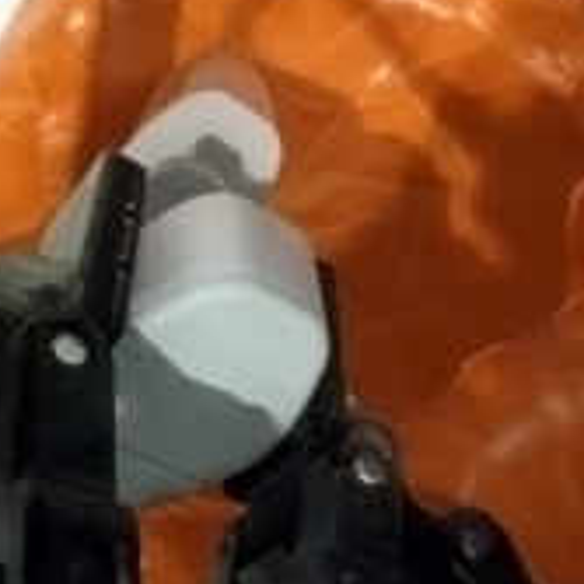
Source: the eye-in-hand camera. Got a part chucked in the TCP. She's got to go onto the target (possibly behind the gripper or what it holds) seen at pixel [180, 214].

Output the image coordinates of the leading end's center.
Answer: [181, 314]

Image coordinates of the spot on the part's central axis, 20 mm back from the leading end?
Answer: [180, 408]

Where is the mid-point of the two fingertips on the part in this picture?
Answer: [190, 247]

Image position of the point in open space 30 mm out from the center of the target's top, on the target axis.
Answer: [170, 266]

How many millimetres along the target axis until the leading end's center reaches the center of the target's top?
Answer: 37 mm

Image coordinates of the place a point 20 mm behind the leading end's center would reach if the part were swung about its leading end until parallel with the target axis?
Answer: [174, 370]

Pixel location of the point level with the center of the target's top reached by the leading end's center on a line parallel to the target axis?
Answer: [190, 242]

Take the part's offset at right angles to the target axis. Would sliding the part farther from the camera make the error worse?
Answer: Yes

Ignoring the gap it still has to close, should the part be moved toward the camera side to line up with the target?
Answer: Yes

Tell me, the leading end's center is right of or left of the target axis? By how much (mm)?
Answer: right, 3 mm

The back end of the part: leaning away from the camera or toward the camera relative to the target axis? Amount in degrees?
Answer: away, 17.7°

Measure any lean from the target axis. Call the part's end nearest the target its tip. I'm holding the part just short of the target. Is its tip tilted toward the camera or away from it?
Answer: Toward the camera.

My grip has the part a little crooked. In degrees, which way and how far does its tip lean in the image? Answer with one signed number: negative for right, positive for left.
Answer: 4.7°
